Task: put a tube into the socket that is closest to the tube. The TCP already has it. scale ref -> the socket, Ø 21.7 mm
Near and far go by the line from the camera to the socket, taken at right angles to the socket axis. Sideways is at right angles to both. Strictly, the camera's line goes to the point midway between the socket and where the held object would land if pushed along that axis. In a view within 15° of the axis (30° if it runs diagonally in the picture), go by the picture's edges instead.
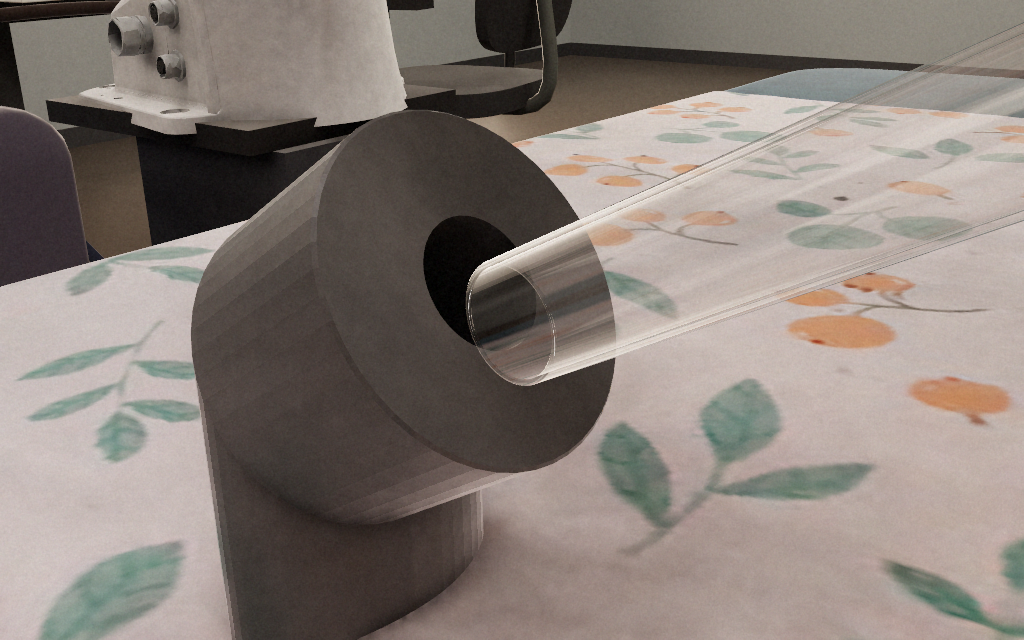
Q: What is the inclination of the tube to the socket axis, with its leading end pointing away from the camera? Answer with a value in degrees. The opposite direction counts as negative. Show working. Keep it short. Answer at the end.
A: Leading end at (511, 322)
50 mm back along its center line: (817, 202)
If it were straight, that would be at (789, 179)
The difference has a component of 16.1 px away from the camera
At about 3.99 px/mm, that's 16.1 / 3.99 = 4.0 mm
Its tail end leans asin(4.0 / 50) = 5° that way, so its leading end points toward the camera
Final answer: -5
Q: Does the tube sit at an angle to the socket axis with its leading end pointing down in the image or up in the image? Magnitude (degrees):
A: up, 5 degrees
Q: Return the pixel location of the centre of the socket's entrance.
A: (482, 282)
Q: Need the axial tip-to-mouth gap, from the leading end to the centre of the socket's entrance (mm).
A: 1.6 mm
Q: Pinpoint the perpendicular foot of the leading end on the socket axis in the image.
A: (488, 278)
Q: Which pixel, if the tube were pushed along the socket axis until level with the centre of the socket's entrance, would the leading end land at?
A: (504, 325)
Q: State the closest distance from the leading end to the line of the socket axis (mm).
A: 7.3 mm
